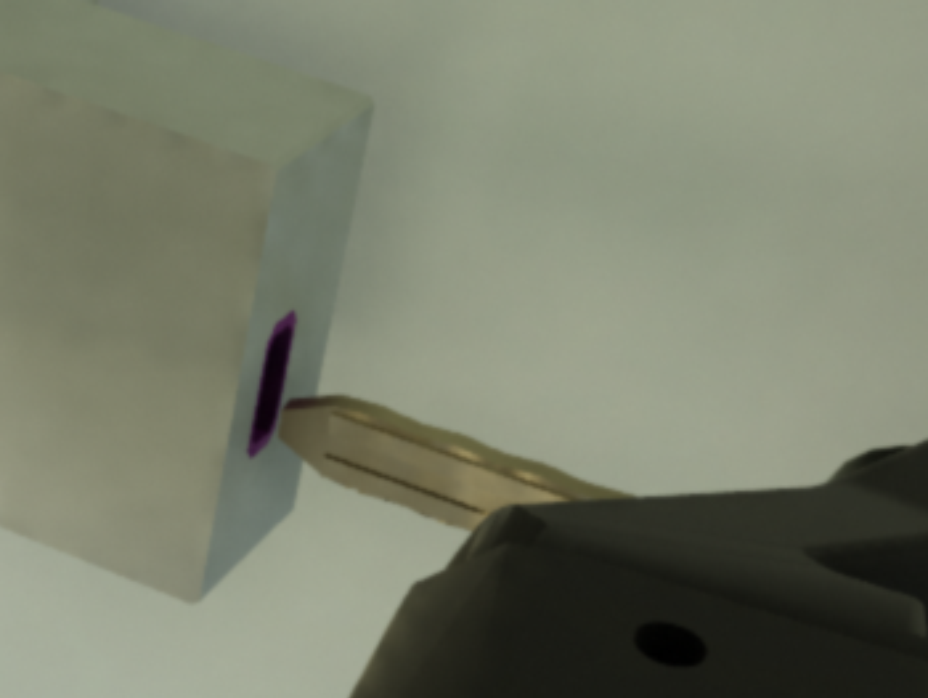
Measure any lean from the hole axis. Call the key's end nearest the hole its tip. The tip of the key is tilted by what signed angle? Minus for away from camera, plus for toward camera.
+4°
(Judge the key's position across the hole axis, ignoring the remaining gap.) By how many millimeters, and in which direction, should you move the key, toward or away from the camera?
2 mm toward the camera
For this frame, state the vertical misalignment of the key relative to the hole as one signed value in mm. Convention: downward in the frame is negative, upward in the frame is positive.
-2 mm
